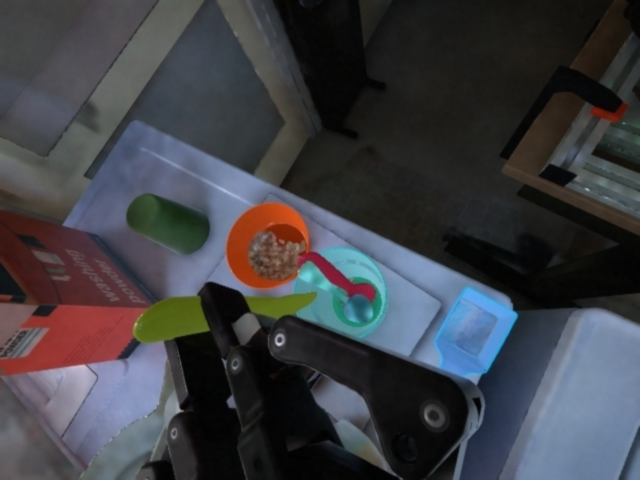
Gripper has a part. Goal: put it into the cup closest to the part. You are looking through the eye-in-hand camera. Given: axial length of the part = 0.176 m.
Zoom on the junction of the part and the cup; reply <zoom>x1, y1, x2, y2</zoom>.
<zoom>200, 220, 440, 460</zoom>
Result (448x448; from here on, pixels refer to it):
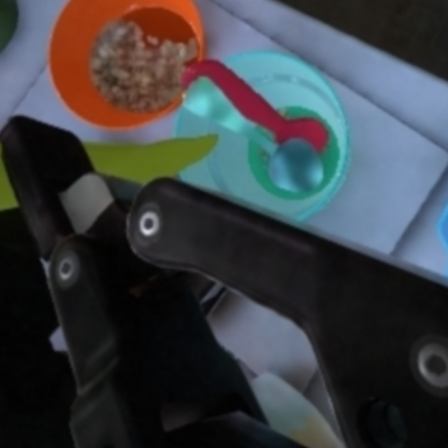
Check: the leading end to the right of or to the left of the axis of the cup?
left
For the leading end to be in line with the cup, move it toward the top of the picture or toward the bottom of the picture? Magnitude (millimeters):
5.4 mm up
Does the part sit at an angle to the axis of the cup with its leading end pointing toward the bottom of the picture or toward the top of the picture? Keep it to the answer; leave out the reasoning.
up
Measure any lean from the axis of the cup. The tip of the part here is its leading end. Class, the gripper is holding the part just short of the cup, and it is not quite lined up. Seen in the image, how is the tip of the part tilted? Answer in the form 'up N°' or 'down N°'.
up 5°
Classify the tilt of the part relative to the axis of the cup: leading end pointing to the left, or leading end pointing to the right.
right
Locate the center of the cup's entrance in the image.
(257, 137)
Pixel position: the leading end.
(212, 148)
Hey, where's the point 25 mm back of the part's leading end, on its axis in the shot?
(193, 150)
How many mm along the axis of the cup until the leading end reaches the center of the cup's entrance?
Unclear when looking along the axis: about 0 to 24 mm. A side view would settle it.
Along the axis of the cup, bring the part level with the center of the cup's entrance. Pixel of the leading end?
(216, 149)
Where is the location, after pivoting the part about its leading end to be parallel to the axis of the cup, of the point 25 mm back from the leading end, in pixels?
(198, 145)
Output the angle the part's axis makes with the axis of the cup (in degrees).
7
